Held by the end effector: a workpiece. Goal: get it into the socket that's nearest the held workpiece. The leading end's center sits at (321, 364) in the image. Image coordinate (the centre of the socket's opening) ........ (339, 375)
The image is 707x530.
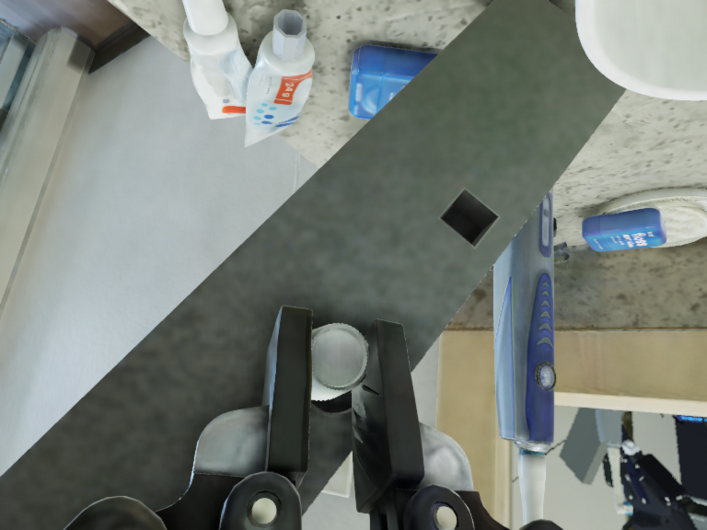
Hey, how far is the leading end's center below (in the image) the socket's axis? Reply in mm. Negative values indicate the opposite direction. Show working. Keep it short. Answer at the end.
Leading end at (321, 364), socket at (339, 375)
Gap along the axis ≈ 1.2 mm
Pushed straight in, it lands at (320, 364)
Its miss has a component of 11.3 px toward the top of the picture
Scale that way ≈ 3.79 px/mm
Offset = 11.3 / 3.79 = 3.0 mm
Answer: -3.0

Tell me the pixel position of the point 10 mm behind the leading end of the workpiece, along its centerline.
(329, 361)

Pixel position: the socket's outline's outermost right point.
(375, 376)

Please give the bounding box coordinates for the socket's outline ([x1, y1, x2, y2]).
[302, 339, 374, 414]

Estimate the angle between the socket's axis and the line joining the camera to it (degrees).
8

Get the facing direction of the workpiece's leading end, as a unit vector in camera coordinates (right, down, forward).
[-0.28, 0.27, 0.92]

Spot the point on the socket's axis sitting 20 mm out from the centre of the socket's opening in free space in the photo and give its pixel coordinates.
(349, 371)

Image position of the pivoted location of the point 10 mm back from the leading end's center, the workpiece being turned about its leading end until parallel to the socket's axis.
(324, 360)
